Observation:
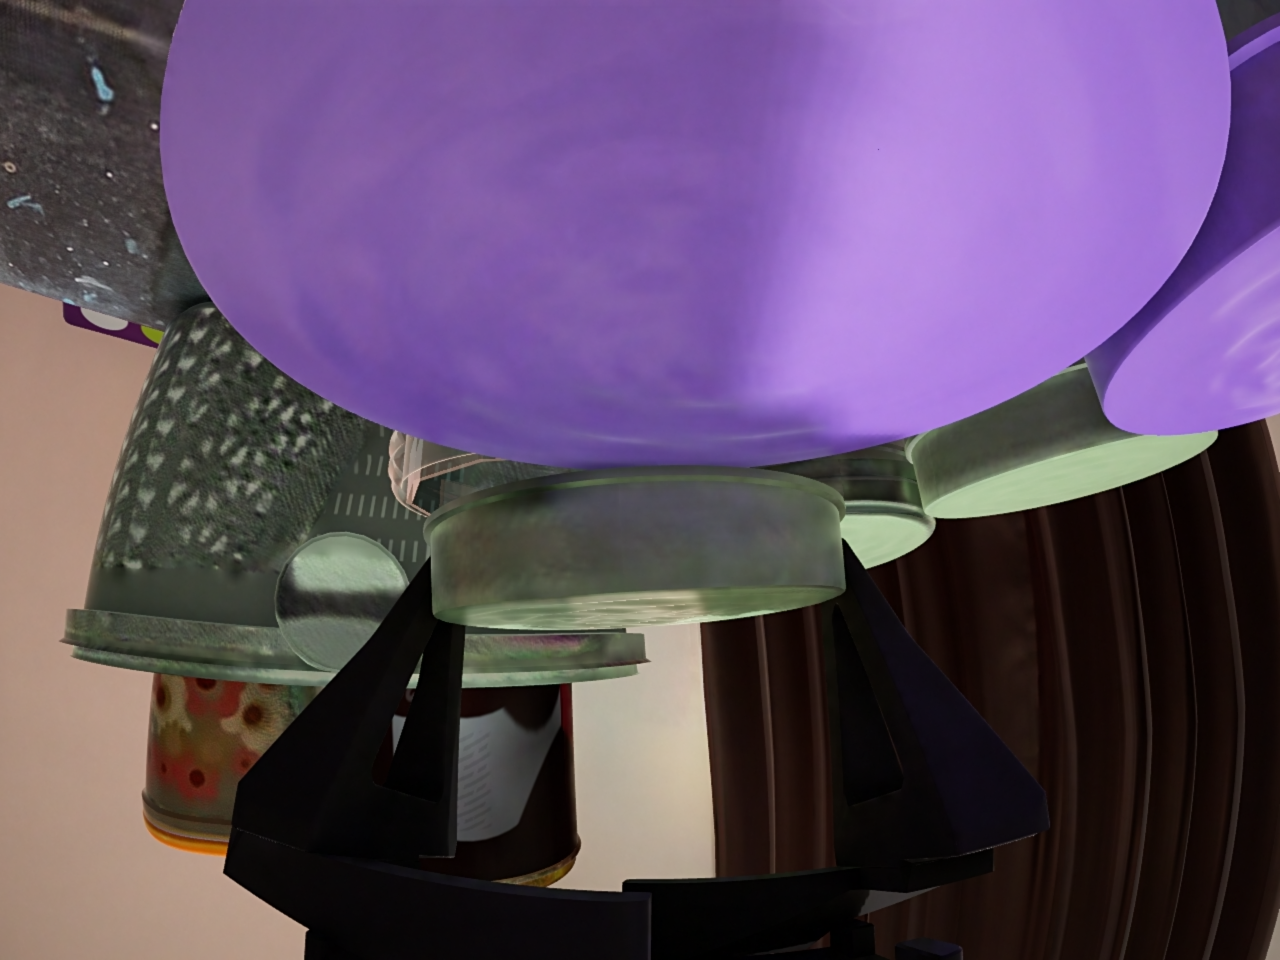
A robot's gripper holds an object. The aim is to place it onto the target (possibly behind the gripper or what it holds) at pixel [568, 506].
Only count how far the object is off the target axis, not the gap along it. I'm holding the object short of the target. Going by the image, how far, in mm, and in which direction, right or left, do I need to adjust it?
16.0 mm, left

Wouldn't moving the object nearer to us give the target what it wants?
No

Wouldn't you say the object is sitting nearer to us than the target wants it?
Yes

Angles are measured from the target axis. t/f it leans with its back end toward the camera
true
